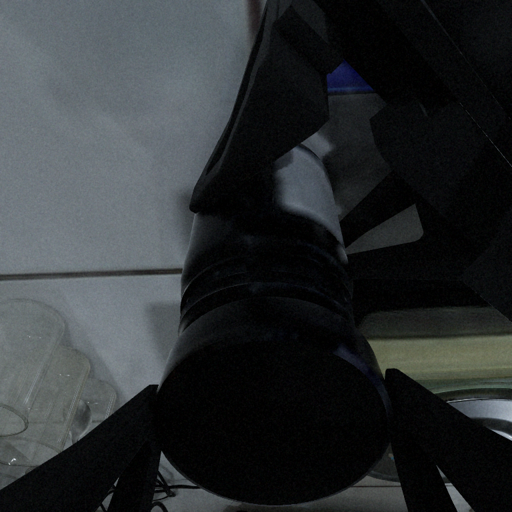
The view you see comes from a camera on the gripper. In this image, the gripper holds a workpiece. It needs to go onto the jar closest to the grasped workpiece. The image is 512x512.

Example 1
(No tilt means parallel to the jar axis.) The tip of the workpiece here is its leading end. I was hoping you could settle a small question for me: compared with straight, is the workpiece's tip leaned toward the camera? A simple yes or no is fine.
No

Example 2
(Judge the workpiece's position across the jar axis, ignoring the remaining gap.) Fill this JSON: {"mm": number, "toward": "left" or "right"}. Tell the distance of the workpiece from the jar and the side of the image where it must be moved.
{"mm": 1.2, "toward": "left"}
